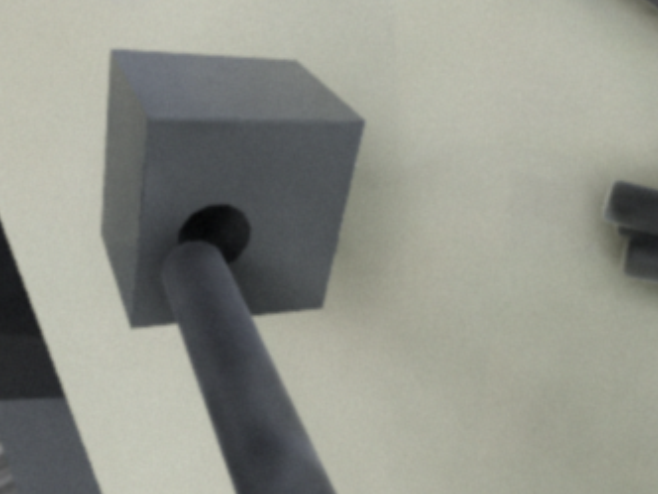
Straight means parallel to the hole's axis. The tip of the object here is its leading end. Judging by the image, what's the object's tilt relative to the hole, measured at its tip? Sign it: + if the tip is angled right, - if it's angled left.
2°
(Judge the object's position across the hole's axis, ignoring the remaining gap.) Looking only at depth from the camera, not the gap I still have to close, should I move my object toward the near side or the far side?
Toward the near side.
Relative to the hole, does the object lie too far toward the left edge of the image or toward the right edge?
It lies too far toward the left edge.
